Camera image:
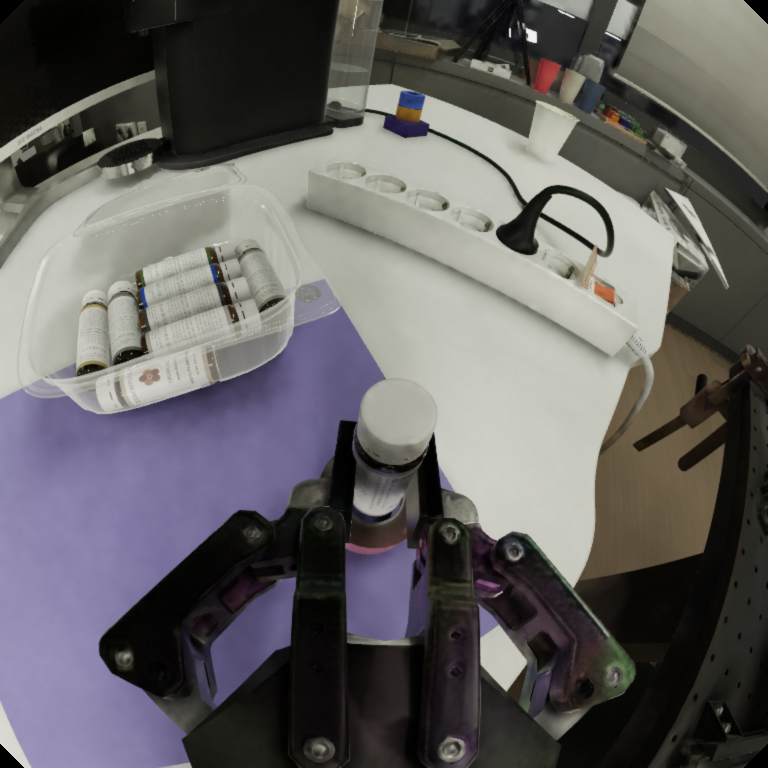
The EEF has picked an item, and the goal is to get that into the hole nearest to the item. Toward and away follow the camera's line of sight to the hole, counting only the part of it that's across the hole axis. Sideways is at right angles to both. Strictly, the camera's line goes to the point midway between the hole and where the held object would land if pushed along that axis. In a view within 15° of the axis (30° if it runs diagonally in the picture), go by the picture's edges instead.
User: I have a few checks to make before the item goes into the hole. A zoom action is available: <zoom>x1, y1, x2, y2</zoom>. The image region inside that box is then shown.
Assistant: <zoom>320, 370, 480, 530</zoom>
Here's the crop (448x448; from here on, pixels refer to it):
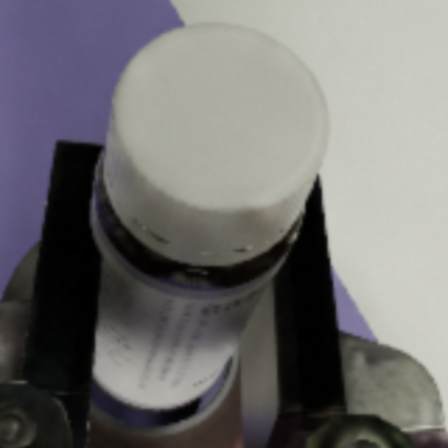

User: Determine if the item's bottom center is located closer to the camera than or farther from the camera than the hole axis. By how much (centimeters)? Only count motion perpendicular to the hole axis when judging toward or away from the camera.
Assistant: 0.02 cm closer

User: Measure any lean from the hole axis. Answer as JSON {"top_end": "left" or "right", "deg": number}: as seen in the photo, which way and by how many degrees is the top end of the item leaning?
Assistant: {"top_end": "left", "deg": 4}

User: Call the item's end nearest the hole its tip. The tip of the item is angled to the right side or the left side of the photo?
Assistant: It is angled to the right side.

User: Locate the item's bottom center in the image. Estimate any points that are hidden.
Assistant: (153, 345)

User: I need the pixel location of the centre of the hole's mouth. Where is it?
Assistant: (152, 348)

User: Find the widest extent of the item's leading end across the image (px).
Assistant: 143

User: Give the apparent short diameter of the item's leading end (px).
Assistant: 134

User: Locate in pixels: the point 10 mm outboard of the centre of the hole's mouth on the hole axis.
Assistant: (161, 332)

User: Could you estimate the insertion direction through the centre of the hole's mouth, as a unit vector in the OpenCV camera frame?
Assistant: [-0.16, 0.53, 0.83]

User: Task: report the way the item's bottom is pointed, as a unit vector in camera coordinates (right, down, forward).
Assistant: [-0.11, 0.56, 0.82]

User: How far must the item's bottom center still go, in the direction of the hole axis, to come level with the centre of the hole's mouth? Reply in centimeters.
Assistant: 0.24 cm

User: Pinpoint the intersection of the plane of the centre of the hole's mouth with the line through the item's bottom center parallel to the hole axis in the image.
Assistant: (151, 348)
